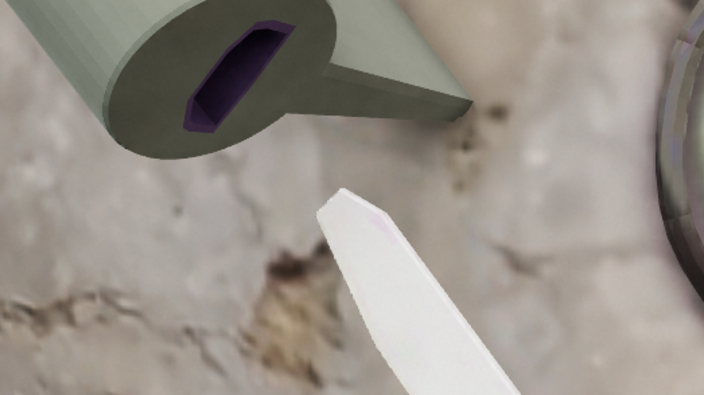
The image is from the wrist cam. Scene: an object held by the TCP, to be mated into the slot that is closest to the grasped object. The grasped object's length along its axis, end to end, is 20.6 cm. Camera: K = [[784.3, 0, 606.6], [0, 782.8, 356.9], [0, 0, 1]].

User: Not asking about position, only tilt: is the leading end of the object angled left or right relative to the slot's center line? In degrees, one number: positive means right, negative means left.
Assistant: 3
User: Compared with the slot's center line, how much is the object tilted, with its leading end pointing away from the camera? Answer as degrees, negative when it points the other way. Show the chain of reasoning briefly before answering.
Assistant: If it were straight, the object would be seen about 69° from end-on
It's seen about 71° from end-on
Its rear end leans 71 - 69 = 2° away from the camera, so its leading end points toward the camera
Answer: -2
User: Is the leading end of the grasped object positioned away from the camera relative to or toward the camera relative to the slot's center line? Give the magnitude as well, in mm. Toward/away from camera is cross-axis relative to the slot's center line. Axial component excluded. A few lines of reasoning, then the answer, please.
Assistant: Leading end at (329, 200), slot at (231, 78)
Gap along the axis ≈ 18.1 mm
Pushed straight in, it lands at (259, 110)
Its miss has a component of 42.4 px away from the camera
Scale that way ≈ 3.58 px/mm
Offset = 42.4 / 3.58 = 11.8 mm
Answer: Away, 11.8 mm
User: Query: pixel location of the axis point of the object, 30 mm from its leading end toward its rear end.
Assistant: (436, 355)
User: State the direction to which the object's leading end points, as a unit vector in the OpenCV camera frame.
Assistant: [-0.56, -0.83, -0.01]
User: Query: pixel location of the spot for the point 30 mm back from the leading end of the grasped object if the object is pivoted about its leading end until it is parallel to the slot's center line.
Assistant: (445, 348)
